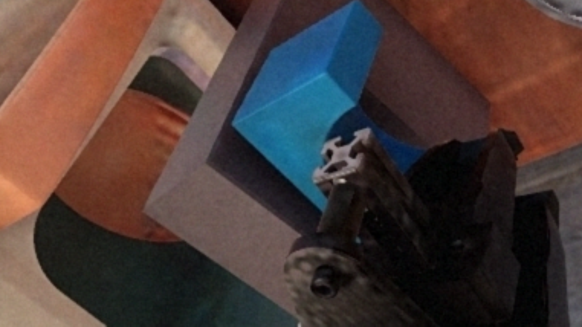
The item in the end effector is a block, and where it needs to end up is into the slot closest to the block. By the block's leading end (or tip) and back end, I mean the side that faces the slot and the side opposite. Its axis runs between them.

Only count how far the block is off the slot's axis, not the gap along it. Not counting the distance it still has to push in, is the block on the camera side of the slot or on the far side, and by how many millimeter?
On the camera side, 33.3 mm.
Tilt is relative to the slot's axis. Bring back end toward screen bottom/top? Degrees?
Toward screen top, 7°
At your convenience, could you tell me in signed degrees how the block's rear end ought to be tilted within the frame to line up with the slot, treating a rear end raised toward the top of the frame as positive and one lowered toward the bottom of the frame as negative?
+7°
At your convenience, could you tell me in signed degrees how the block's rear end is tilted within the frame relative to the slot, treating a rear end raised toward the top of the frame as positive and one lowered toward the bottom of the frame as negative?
-7°
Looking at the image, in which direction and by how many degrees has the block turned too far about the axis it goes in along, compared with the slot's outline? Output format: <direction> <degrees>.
clockwise 2
